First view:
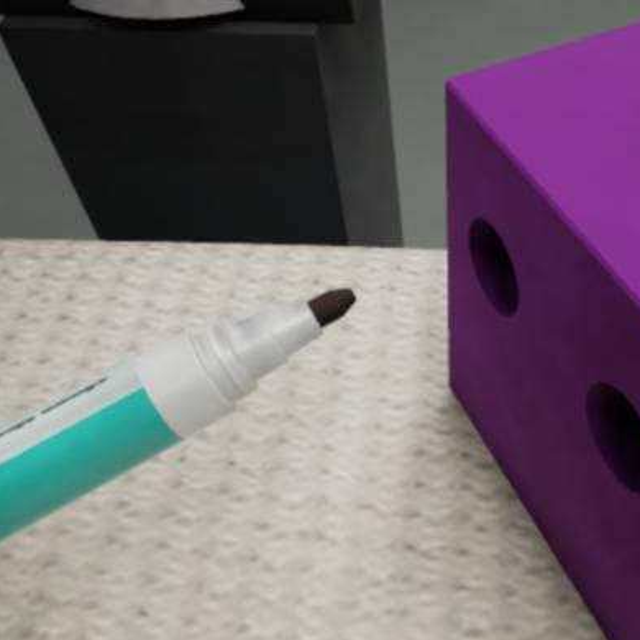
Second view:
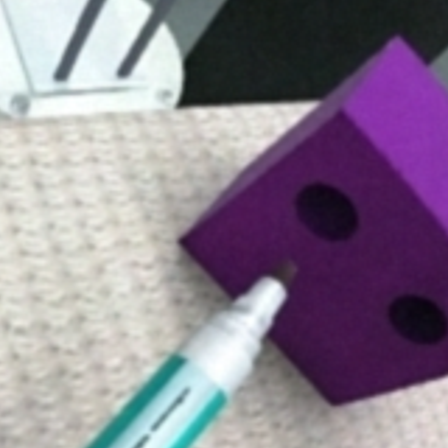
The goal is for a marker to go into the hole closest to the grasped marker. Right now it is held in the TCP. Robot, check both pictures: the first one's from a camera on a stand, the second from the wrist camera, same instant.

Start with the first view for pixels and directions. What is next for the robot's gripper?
Swing the marker's rear end 8° up in the image and 8° closer to the camera, pivoting on its leading end. Move the marker 4 mm down in the image and 3 mm farther from the camera. Then slide it straight in.
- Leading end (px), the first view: (354, 293)
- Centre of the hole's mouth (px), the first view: (492, 268)
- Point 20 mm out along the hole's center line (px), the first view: (392, 305)
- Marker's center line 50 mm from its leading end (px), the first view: (86, 439)
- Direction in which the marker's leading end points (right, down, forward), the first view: [0.87, -0.49, 0.09]
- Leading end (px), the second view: (292, 264)
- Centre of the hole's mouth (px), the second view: (326, 213)
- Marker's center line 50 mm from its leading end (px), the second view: (155, 428)
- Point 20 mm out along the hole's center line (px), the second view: (294, 259)
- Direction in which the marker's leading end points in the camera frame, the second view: [0.68, -0.67, 0.30]
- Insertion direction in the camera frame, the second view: [0.63, -0.60, 0.49]
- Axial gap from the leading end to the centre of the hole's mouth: 26 mm
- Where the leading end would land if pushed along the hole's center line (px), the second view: (334, 202)
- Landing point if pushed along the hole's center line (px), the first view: (490, 244)
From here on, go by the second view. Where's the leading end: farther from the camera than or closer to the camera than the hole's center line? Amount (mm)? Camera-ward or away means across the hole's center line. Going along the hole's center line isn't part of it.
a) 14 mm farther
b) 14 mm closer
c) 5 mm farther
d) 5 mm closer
d
